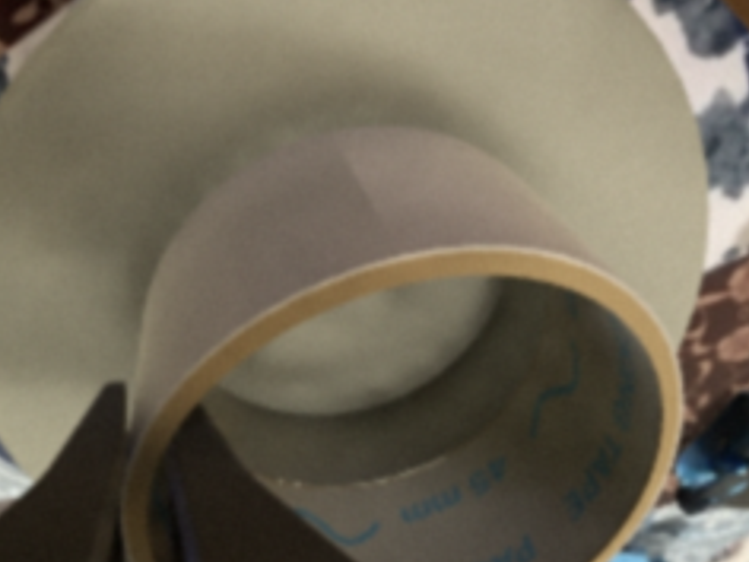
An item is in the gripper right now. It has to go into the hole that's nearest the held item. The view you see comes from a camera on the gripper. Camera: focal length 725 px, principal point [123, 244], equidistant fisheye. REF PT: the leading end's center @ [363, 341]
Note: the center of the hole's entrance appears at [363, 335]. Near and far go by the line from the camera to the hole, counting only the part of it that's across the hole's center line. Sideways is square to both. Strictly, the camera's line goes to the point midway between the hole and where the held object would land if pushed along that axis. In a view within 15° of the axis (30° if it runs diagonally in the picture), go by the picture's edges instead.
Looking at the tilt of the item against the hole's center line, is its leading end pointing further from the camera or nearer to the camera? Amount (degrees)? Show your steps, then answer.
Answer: Leading end at [363, 341]
30 mm back along its center line: [399, 447]
If it were straight, that would be at [399, 450]
The difference has a component of 2.5 px nearer to the camera
At about 4.45 px/mm, that's 2.5 / 4.45 = 0.6 mm
Its rear end leans asin(0.6 / 30) = 1° that way, so its leading end points further from the camera
Answer: Further, 1 degree
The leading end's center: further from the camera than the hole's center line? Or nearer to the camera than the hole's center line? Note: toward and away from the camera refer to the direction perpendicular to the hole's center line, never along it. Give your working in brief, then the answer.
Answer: Leading end at [363, 341], hole at [363, 335]
Gap along the axis ≈ 7.6 mm
Pushed straight in, it lands at [355, 319]
Its miss has a component of 17.4 px nearer to the camera
Scale that way ≈ 4.1 px/mm
Offset = 17.4 / 4.1 = 4.2 mm
Answer: Nearer
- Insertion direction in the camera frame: [0.08, -0.45, 0.89]
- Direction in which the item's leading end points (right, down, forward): [0.09, -0.43, 0.90]
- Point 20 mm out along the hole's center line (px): [384, 398]
